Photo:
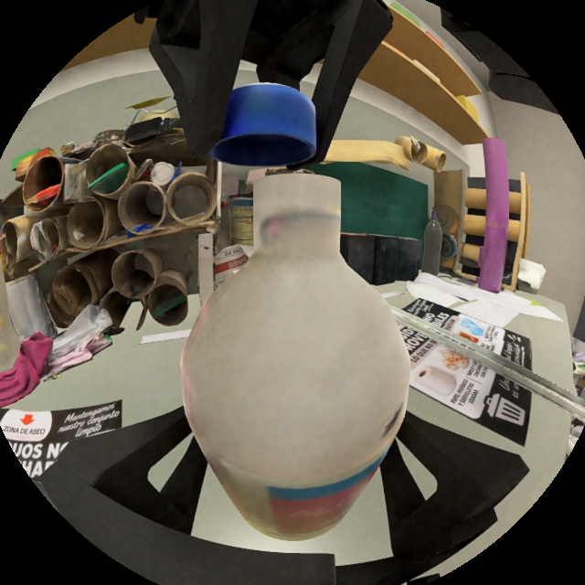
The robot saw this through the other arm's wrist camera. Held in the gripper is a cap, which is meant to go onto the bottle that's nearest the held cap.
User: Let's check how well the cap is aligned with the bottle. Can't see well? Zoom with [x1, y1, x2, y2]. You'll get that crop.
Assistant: [140, 10, 430, 300]
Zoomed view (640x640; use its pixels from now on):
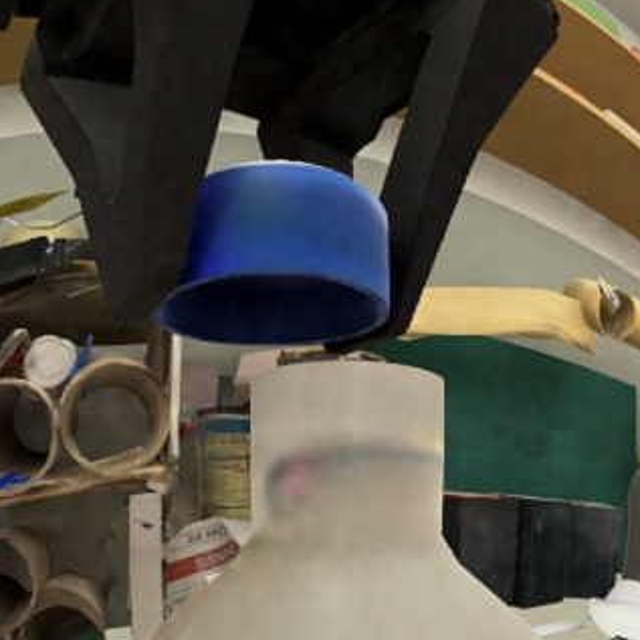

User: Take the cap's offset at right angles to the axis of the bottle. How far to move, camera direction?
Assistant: 3.2 mm away from the camera.

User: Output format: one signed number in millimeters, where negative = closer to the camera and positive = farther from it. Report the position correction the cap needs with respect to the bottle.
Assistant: 3.2

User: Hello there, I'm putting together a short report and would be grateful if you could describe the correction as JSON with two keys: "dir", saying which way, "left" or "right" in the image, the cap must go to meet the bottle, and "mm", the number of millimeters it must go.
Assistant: {"dir": "right", "mm": 9.5}

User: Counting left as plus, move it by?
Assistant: -9.5 mm

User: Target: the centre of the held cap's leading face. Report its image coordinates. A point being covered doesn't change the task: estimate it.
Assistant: (270, 316)

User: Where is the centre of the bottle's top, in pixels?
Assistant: (347, 381)

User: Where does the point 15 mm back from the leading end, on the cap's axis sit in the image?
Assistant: (274, 215)

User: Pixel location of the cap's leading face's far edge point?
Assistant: (277, 346)

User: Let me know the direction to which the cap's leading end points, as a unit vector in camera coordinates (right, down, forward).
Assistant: [-0.01, 0.96, 0.28]

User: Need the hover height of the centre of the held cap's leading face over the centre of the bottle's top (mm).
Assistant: 8.0 mm
